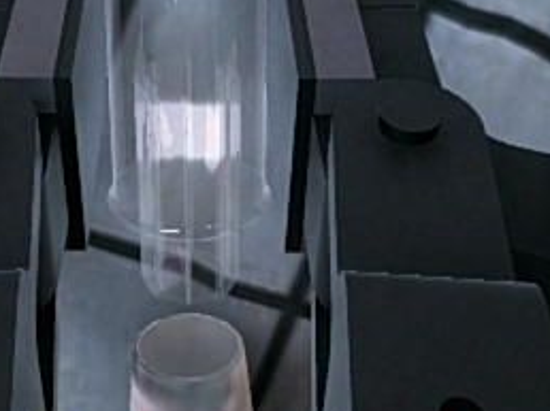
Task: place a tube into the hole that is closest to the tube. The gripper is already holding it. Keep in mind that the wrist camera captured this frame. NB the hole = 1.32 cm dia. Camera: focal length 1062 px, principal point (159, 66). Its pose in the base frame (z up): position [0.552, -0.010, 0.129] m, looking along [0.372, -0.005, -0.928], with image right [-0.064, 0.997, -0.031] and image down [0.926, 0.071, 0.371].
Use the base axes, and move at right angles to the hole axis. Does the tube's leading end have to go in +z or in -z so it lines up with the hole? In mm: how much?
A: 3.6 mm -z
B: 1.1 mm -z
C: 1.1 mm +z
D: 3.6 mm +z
D

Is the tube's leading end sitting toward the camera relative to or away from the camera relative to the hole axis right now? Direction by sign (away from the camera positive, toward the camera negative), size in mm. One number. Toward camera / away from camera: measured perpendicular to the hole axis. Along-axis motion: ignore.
3.5

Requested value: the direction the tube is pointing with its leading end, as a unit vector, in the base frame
[0.99, 0.09, -0.05]

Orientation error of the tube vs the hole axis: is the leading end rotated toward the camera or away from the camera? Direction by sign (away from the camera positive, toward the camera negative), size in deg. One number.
2.0

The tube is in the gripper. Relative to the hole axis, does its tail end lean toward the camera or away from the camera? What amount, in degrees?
toward, 2.0°

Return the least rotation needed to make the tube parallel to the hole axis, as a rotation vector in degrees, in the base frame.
[0, -2, 2]

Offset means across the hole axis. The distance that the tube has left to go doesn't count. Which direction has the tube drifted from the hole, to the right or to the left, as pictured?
It has drifted to the right.

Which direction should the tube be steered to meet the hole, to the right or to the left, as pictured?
It should be steered to the left.

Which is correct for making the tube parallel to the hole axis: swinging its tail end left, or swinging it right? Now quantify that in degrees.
left, 1.4°

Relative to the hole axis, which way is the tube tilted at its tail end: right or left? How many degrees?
right, 1.4°

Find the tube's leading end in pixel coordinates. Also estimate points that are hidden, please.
(190, 275)

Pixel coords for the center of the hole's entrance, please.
(188, 345)

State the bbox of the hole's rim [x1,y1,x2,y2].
[139, 315, 238, 377]

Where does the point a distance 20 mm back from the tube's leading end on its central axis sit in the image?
(188, 143)

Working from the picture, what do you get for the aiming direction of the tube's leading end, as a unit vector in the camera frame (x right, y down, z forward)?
[0.02, 0.91, 0.42]

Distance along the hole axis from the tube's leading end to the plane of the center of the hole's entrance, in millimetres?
8.5 mm

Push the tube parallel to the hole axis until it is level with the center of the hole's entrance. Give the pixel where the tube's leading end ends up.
(192, 328)
